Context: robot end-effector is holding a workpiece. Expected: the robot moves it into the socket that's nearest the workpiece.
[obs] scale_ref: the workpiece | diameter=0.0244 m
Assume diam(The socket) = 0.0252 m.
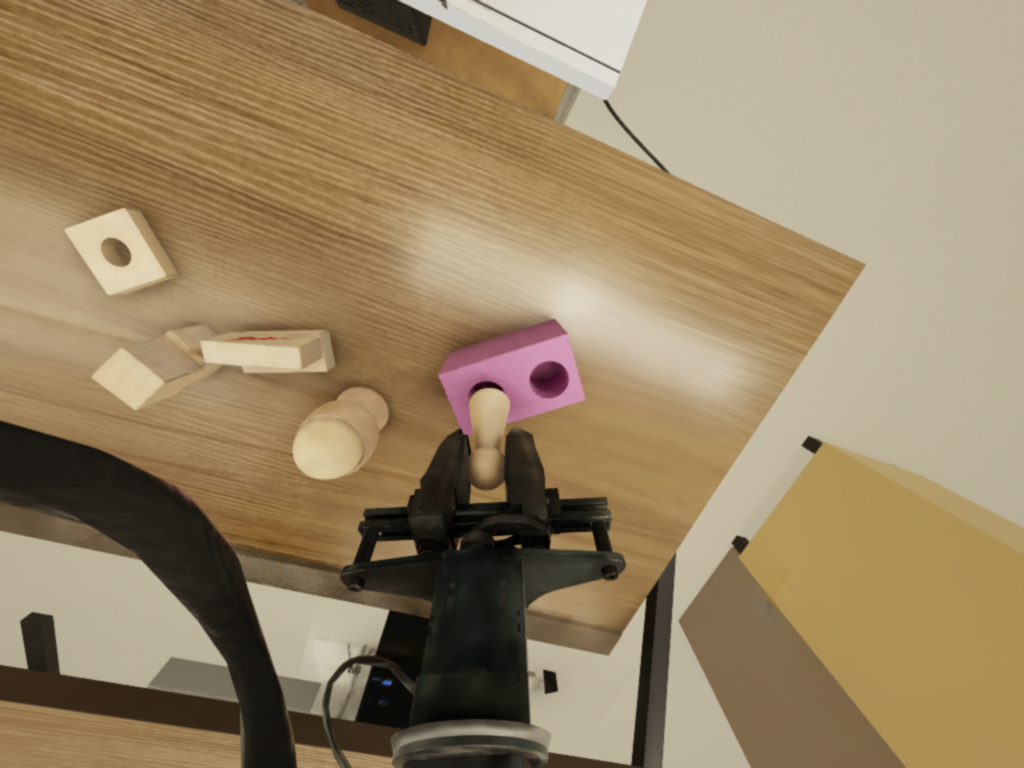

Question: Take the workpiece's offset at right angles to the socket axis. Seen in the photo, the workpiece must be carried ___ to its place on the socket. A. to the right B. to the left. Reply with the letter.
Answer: B

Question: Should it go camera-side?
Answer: No.

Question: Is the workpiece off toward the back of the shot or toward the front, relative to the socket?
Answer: Toward the front

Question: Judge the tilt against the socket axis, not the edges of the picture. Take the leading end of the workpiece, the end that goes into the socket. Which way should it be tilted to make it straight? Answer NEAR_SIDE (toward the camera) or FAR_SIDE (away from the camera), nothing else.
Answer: FAR_SIDE
